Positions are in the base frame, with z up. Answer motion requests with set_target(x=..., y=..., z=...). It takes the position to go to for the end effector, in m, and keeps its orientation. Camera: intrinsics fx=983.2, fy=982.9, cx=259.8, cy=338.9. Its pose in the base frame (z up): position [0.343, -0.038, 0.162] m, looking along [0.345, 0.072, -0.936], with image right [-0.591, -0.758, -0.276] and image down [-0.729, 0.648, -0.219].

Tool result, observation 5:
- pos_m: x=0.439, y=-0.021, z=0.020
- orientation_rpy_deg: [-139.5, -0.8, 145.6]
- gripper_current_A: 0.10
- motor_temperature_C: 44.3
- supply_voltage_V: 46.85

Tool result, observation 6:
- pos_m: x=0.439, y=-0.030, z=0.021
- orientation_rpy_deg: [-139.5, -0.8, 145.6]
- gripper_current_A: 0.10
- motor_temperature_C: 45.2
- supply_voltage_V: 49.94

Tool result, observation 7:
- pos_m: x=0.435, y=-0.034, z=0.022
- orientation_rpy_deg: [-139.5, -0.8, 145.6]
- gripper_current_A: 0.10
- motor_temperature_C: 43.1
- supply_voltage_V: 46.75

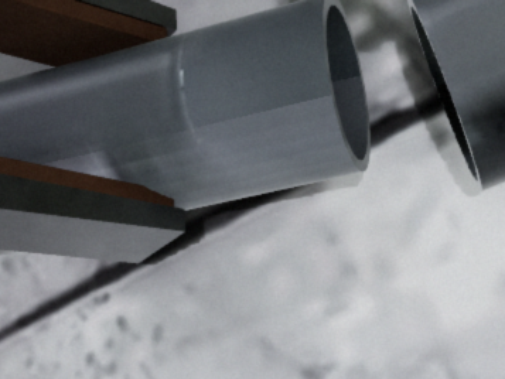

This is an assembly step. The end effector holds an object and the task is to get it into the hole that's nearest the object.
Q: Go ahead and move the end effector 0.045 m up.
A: set_target(x=0.435, y=-0.034, z=0.067)

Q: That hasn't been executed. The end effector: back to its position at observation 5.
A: set_target(x=0.439, y=-0.021, z=0.020)
